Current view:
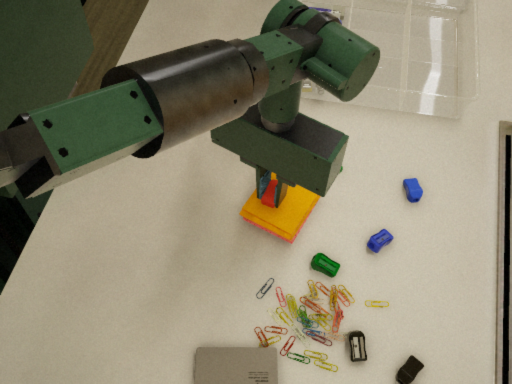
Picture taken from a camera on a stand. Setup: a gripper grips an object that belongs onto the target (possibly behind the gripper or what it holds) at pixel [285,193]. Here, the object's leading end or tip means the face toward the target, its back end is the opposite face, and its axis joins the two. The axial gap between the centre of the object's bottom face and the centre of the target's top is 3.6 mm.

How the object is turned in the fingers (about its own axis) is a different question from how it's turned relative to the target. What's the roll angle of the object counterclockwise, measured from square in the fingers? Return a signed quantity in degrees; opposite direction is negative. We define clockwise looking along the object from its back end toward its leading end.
5
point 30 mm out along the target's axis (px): (286, 181)
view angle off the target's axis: 32°
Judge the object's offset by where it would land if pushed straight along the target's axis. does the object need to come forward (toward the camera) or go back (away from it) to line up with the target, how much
back, 7.4 mm
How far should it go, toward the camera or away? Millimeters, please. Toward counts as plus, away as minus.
-7.4 mm
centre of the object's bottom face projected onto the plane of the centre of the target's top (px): (272, 197)
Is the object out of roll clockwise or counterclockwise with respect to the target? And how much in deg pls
counterclockwise, 6°
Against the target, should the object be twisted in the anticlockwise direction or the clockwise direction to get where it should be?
clockwise
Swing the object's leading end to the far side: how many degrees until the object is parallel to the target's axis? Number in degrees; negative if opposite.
-4
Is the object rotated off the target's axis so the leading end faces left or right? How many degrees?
right, 2°
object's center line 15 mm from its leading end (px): (272, 190)
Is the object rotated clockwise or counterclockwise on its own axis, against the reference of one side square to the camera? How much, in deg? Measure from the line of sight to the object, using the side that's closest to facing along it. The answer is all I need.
clockwise, 26°
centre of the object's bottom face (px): (272, 195)
